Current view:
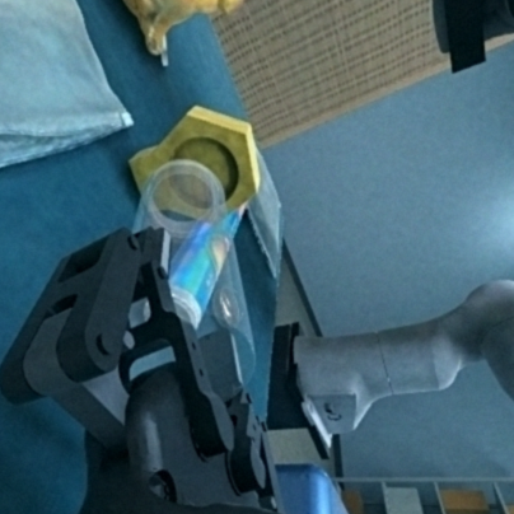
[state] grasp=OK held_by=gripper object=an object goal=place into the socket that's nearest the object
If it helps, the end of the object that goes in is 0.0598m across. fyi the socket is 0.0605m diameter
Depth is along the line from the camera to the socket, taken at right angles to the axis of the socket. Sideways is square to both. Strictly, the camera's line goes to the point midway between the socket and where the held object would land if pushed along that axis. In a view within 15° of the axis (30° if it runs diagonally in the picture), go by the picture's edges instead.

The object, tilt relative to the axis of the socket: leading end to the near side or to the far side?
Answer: far side
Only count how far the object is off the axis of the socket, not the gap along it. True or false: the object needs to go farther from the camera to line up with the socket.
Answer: False
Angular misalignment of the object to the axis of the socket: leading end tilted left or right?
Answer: left
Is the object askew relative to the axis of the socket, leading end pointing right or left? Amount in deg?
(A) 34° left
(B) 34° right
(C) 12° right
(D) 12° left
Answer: D
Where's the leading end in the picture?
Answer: (183, 192)
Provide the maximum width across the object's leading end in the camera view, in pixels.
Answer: 68
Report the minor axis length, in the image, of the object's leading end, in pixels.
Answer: 65
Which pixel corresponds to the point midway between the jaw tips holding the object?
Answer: (185, 292)
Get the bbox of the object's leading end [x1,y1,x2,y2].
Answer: [149, 158, 217, 223]
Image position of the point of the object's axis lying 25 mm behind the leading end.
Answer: (183, 205)
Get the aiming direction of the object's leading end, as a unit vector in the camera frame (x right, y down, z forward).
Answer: [-0.01, -0.61, 0.79]
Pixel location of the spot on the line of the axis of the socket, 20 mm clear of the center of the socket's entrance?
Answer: (197, 183)
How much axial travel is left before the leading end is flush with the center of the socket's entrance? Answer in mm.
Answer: Hard to tell at this size: probably 3 to 35 mm. A closer look would help.
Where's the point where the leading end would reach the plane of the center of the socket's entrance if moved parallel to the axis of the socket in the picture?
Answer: (185, 189)
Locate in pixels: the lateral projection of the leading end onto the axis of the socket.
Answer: (200, 177)
